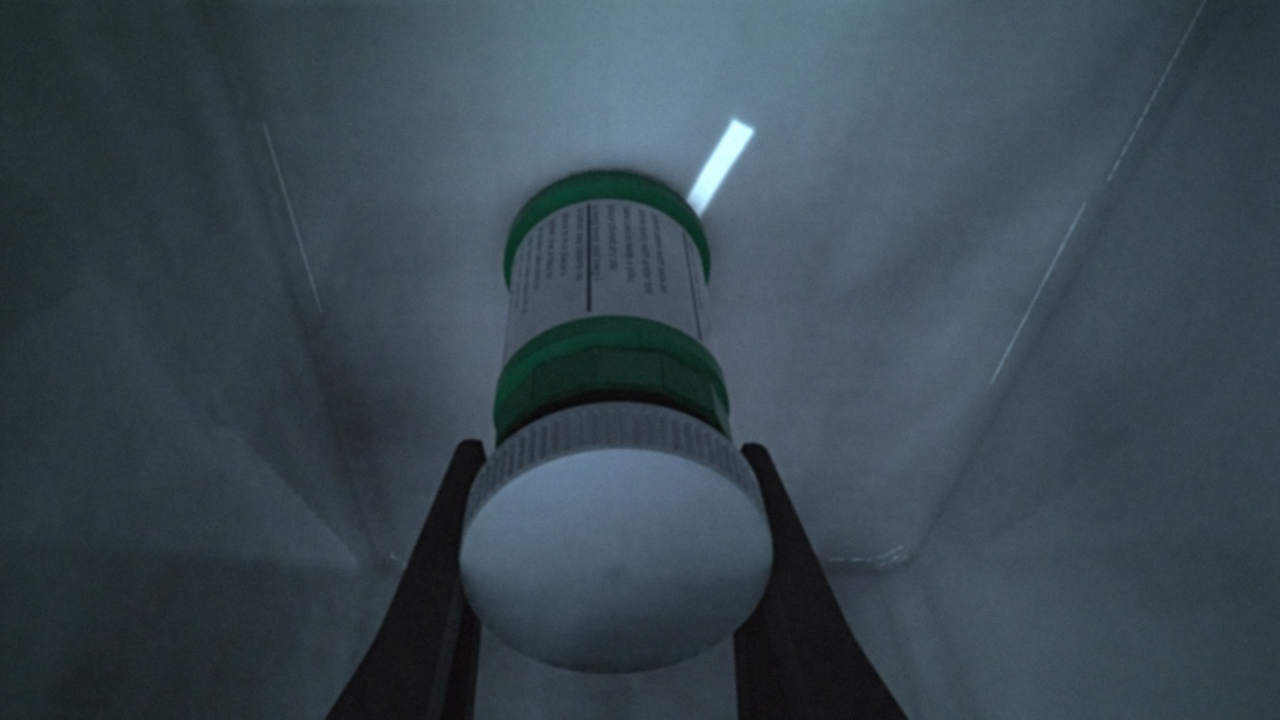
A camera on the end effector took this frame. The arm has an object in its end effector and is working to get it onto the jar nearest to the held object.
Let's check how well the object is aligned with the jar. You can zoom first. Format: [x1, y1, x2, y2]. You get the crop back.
[410, 230, 900, 720]
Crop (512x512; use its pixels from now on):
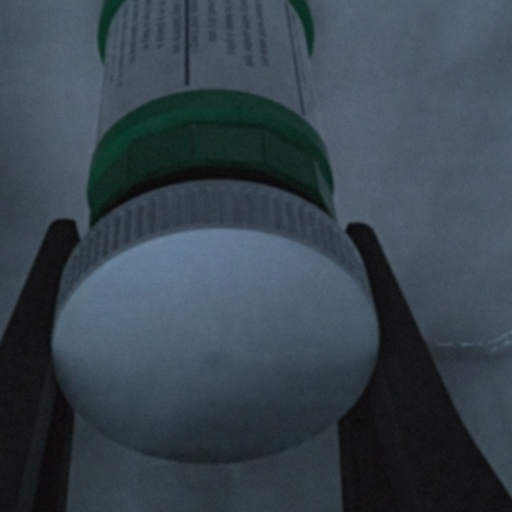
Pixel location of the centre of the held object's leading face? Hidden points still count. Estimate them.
[215, 308]
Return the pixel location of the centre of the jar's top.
[212, 245]
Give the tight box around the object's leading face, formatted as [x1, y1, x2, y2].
[59, 179, 367, 413]
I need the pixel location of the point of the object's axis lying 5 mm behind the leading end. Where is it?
[216, 335]
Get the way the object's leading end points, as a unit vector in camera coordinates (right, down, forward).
[-0.05, -0.51, 0.86]
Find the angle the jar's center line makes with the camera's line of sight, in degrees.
52°
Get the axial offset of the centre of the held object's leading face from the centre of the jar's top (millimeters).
9 mm
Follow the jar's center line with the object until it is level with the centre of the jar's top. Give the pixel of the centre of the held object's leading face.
[213, 252]
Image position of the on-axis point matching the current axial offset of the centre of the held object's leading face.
[214, 300]
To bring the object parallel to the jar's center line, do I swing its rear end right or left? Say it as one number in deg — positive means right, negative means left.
0
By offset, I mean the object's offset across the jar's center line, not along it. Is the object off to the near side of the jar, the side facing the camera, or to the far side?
far
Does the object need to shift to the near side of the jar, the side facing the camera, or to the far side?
near
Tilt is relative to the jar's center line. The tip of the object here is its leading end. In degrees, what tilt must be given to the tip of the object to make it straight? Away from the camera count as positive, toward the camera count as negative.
-13°
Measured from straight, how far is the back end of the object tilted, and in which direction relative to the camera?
13°, toward the camera
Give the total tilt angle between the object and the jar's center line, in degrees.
13°
